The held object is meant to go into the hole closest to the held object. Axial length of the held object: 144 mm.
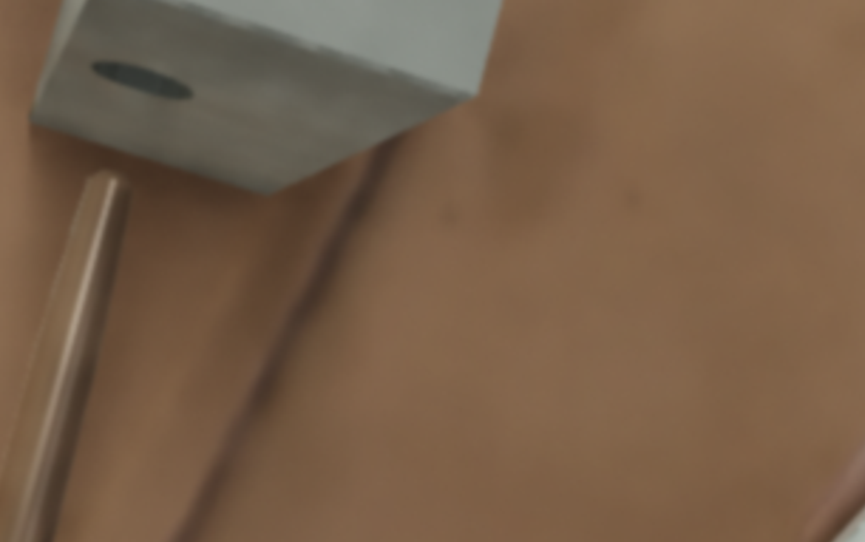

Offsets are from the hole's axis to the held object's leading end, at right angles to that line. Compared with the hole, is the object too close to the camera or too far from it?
Too close
